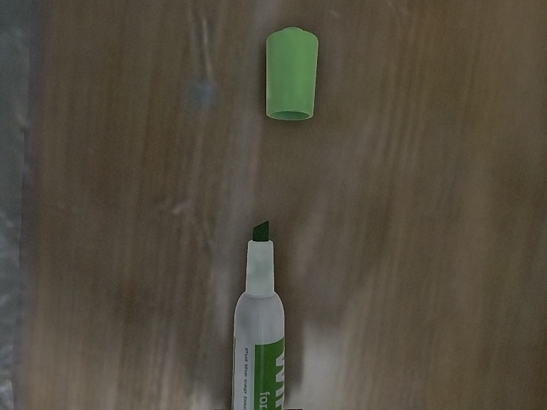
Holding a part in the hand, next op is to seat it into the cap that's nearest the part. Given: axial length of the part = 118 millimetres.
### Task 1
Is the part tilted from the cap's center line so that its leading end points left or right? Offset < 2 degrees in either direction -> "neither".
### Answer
neither
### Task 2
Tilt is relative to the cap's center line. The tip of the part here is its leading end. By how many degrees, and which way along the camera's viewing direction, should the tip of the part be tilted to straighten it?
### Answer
4° toward the camera
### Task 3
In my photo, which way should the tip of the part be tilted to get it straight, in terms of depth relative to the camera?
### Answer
Toward the camera
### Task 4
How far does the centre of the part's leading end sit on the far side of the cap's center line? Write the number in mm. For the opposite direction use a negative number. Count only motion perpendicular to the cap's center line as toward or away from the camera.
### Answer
-7.2
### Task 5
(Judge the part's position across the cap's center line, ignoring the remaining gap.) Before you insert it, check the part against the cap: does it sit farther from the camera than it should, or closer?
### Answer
Closer
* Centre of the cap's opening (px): (289, 115)
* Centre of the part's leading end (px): (263, 220)
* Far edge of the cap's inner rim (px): (288, 119)
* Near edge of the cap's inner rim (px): (290, 111)
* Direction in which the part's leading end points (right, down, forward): [0.02, -1.00, -0.01]
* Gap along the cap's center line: 34.8 mm
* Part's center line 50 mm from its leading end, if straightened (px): (259, 369)
